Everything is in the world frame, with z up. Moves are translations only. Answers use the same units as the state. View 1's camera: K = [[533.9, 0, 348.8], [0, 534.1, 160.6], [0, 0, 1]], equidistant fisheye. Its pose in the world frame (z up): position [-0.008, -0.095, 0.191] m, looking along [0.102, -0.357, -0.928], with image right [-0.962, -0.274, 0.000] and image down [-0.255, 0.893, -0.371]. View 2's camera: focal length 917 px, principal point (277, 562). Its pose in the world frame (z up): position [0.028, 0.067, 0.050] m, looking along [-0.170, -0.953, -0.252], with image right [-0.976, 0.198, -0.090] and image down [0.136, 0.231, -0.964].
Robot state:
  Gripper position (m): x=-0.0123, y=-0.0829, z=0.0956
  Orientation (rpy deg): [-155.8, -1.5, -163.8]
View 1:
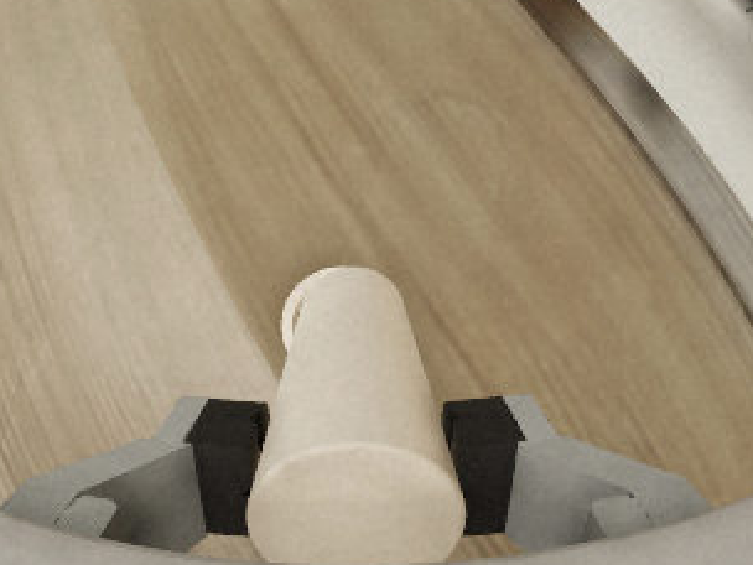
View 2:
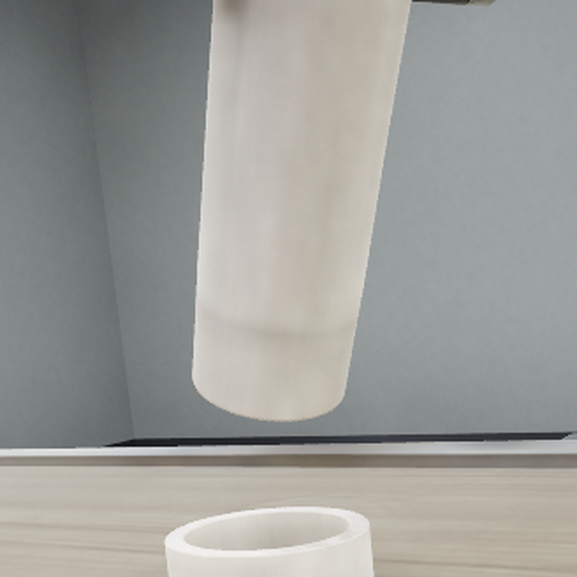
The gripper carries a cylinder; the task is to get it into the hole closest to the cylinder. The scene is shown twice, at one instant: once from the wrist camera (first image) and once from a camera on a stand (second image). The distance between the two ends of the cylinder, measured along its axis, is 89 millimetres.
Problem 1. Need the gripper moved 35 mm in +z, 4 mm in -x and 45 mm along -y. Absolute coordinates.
x=-0.0163, y=-0.1279, z=0.1306
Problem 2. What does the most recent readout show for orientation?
[-155.8, -1.5, -163.8]
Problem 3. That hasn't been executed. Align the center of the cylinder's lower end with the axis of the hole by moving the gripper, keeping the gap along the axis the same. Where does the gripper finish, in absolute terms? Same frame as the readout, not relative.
x=-0.0089, y=-0.0811, z=0.0956
